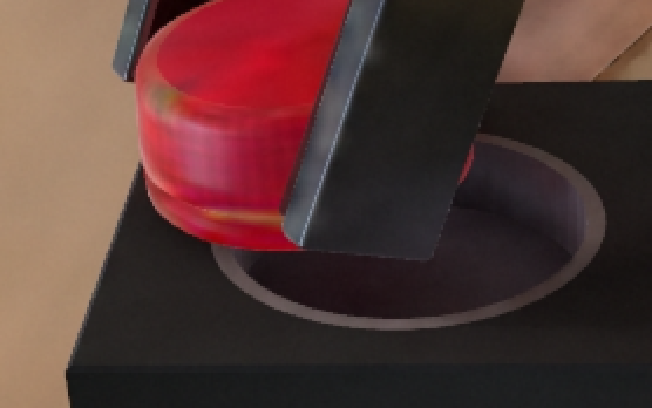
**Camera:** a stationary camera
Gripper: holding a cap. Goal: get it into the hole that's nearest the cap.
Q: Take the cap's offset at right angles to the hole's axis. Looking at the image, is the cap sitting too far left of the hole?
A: Yes
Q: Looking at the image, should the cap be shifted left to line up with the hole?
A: No
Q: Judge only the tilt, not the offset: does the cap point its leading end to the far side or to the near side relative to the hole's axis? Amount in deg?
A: Far side, 1 degree
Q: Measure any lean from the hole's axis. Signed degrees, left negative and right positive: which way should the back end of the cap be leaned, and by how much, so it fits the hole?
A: +3°
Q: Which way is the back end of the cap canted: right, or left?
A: It's canted left.
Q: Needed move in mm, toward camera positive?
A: 13.8 mm
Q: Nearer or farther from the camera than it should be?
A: farther
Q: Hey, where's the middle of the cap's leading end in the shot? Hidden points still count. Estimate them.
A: (309, 163)
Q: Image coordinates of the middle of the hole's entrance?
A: (406, 220)
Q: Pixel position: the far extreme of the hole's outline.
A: (397, 137)
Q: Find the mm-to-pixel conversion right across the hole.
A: 8.4
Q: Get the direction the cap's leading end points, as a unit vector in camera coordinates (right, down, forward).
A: [0.12, 0.86, 0.49]
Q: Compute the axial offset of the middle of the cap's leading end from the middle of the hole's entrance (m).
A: 0.0010 m
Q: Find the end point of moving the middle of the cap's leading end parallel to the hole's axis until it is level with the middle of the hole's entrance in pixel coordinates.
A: (310, 171)
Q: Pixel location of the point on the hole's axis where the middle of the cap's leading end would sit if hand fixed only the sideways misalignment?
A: (406, 213)
